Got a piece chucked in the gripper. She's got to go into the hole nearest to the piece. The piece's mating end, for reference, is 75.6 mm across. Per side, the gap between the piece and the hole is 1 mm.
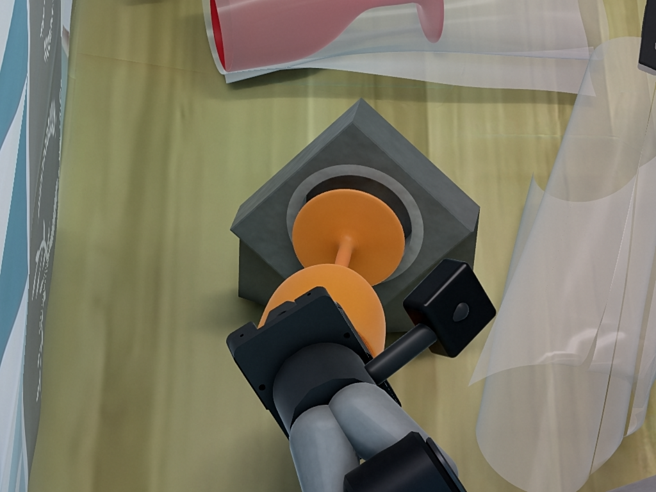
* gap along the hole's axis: 13 mm
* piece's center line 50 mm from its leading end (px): (338, 275)
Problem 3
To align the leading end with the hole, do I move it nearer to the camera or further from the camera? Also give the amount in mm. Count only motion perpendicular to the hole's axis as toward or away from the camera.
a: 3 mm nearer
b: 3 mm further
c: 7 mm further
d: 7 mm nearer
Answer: a
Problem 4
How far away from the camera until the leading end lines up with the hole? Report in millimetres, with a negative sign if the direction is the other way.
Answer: -3
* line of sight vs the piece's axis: 30°
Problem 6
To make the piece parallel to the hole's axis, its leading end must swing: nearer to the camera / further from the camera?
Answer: nearer
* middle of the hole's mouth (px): (354, 225)
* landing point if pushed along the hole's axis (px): (352, 228)
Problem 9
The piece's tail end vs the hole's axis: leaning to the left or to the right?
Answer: right
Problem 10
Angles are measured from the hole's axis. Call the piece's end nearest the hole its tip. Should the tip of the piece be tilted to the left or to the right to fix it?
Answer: The tip should be tilted to the right.
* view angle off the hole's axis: 31°
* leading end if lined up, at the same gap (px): (351, 235)
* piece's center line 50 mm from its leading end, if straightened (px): (335, 276)
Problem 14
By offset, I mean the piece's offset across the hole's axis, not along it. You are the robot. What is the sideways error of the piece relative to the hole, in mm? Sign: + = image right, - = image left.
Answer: -1 mm
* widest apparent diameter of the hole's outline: 115 px
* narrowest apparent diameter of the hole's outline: 98 px
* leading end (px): (348, 238)
